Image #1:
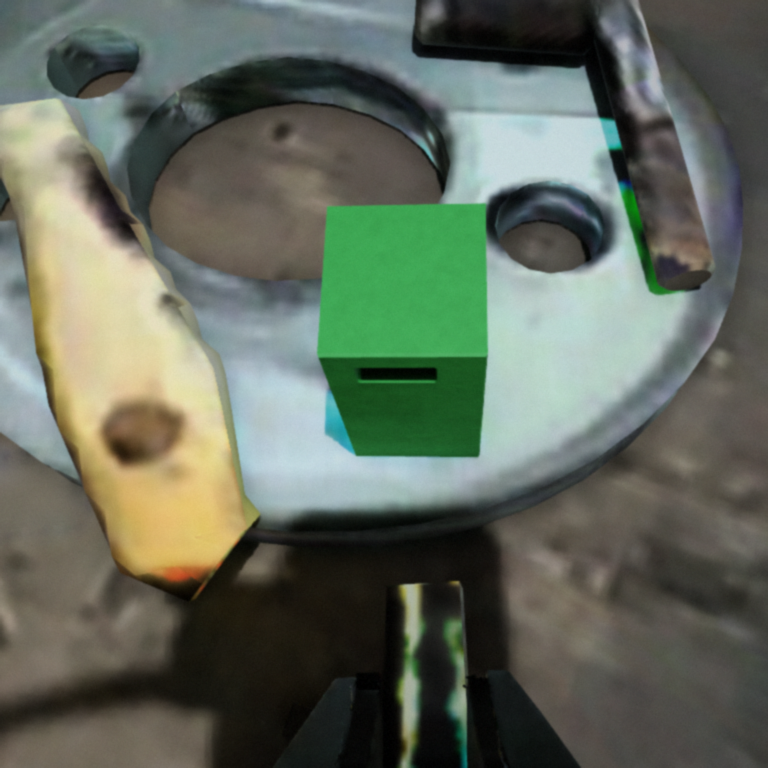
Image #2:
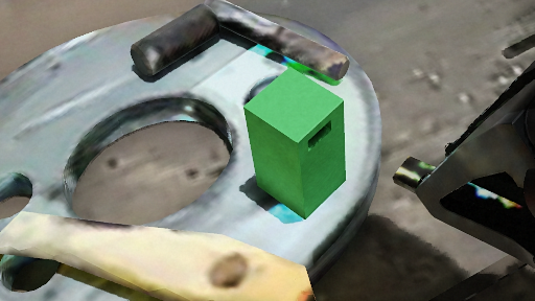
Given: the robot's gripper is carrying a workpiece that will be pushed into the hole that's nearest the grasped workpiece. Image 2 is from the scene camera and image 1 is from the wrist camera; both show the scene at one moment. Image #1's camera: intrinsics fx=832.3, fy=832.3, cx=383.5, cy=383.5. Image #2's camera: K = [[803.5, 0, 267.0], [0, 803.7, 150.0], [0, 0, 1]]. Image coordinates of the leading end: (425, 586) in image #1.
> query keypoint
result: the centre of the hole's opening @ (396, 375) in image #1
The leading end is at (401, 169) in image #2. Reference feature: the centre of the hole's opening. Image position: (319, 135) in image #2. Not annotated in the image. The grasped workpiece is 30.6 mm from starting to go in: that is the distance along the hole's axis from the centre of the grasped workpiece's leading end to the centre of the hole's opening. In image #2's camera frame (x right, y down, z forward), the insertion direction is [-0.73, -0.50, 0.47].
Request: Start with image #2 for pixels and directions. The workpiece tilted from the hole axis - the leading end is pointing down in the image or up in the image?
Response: down

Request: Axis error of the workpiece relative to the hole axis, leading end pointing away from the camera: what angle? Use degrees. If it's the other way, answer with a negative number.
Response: 7

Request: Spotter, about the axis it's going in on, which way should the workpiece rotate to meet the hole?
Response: Clockwise

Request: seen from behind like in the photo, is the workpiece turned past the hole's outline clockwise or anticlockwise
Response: anticlockwise

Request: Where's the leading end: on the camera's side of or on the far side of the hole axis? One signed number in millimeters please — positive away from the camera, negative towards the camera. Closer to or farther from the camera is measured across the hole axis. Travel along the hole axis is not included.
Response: 0.3
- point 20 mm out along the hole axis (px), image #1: (392, 510)
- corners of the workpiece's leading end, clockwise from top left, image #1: (385, 584), (459, 580), (463, 589), (392, 593)
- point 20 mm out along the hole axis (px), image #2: (366, 165)
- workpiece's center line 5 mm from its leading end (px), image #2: (414, 175)
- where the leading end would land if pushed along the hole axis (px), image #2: (328, 122)
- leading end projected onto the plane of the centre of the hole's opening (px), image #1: (428, 368)

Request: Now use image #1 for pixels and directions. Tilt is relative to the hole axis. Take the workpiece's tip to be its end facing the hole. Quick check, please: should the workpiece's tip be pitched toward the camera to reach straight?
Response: Yes

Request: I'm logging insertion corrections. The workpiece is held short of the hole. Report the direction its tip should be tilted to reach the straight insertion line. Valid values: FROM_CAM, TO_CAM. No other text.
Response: TO_CAM
